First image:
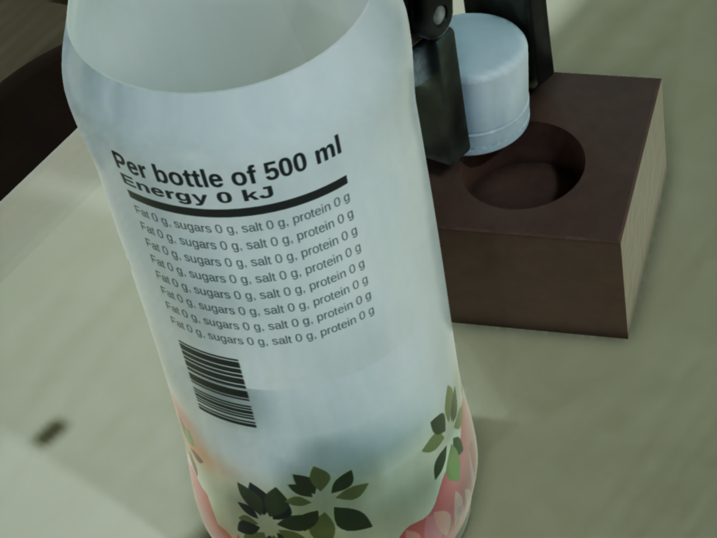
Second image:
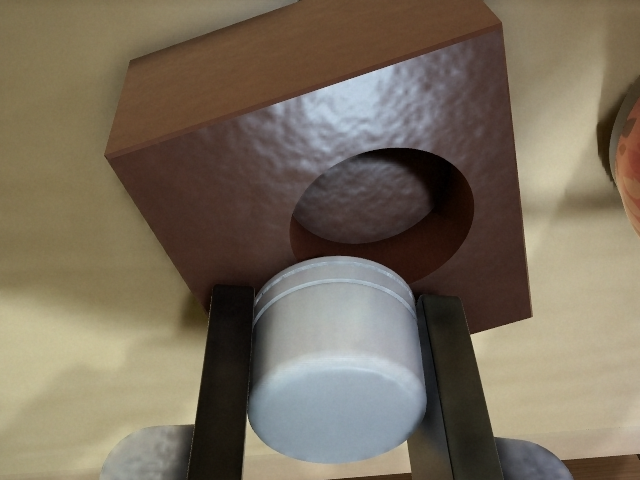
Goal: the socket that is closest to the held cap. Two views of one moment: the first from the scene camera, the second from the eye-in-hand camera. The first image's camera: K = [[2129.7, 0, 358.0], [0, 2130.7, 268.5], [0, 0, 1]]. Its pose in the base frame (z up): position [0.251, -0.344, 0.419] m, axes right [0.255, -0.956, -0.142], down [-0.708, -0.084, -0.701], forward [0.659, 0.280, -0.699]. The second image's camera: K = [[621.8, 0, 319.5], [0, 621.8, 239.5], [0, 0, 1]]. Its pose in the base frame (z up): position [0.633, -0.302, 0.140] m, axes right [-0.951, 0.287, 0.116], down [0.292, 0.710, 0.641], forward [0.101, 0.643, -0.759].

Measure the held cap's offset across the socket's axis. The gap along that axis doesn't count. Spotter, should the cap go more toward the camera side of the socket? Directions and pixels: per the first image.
Yes
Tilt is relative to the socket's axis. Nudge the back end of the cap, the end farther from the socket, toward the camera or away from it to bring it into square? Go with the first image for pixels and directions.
Toward the camera
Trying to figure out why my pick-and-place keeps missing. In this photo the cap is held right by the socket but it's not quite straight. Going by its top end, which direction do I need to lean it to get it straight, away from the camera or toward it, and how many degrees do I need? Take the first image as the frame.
Toward the camera, 3°
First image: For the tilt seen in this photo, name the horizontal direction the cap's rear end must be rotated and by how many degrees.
Left, 4°
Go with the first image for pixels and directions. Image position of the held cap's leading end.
(469, 119)
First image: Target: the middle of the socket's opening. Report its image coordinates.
(521, 164)
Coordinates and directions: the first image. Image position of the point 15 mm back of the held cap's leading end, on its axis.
(467, 71)
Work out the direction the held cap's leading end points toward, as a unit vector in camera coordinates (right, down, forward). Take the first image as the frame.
[0.08, 0.75, 0.66]
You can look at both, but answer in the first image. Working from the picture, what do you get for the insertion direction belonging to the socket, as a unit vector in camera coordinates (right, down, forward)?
[0.14, 0.70, 0.70]
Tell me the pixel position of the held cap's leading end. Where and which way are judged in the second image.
(333, 315)
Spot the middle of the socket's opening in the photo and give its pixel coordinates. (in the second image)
(382, 227)
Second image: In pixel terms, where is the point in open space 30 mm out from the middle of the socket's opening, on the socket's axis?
(424, 363)
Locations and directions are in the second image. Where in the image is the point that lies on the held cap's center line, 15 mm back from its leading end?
(337, 378)
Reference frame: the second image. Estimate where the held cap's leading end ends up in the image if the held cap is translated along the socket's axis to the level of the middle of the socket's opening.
(332, 310)
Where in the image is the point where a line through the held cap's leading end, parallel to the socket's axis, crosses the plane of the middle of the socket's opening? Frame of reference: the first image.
(470, 123)
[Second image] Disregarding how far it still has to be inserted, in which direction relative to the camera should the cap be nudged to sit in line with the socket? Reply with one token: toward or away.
toward
